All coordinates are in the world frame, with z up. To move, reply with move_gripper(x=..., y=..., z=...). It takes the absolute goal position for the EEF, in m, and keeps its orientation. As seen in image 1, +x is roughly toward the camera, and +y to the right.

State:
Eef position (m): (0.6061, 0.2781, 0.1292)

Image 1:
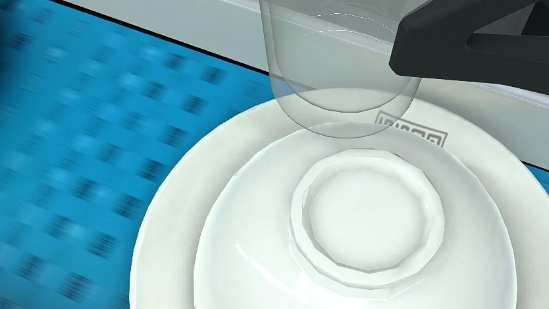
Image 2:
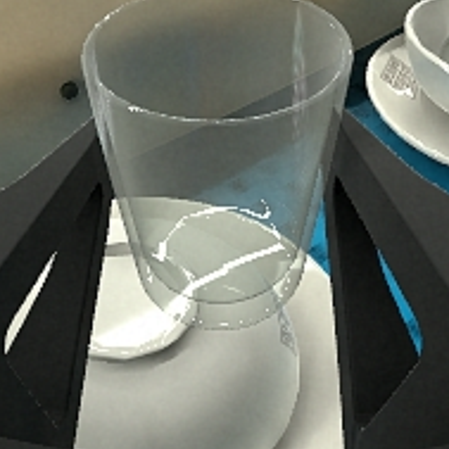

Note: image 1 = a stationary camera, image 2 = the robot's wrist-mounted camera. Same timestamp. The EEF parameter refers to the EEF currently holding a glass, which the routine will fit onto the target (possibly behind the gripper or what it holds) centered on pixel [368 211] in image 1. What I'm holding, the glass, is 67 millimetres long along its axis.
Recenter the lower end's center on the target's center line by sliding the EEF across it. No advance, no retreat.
move_gripper(x=0.6340, y=0.2876, z=0.1292)
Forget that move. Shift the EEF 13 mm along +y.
move_gripper(x=0.6061, y=0.2911, z=0.1292)
